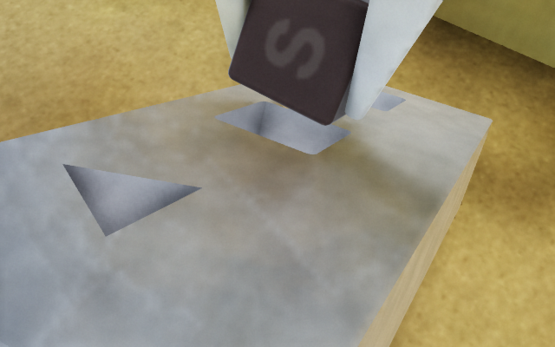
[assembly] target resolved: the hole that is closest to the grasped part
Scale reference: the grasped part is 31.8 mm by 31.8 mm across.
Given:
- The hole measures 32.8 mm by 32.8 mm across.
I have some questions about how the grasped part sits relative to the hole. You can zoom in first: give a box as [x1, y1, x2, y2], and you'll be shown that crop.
[90, 0, 380, 290]
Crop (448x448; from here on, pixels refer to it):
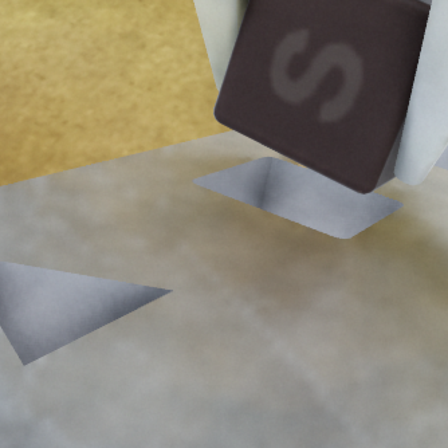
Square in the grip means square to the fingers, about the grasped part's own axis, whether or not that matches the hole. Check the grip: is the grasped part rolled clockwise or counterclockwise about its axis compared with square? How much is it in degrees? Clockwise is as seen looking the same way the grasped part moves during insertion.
0°
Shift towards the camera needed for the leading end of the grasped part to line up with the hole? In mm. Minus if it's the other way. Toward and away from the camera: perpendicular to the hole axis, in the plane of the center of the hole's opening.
-5.5
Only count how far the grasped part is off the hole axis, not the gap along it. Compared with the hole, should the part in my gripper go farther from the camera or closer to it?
It should go farther from the camera.
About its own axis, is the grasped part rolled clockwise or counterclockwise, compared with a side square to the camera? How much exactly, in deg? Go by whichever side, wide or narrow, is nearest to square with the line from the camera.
17° clockwise
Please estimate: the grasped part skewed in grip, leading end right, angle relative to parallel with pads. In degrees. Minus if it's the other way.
0
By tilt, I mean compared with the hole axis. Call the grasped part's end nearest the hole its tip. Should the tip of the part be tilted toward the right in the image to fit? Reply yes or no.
yes
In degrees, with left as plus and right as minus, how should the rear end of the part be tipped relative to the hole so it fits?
+8°
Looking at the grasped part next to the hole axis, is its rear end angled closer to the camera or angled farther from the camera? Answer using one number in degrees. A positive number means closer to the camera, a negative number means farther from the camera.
3
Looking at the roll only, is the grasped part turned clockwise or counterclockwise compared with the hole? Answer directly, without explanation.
Counterclockwise
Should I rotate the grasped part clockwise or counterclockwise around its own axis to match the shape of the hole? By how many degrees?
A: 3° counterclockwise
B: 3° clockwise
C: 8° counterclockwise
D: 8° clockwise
B
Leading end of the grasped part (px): (319, 145)
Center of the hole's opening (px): (302, 193)
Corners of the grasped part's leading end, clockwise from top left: (206, 120), (281, 100), (418, 167), (366, 201)
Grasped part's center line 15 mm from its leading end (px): (348, 68)
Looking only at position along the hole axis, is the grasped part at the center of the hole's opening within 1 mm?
No
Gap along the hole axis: 11.4 mm
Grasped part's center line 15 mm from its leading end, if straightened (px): (338, 64)
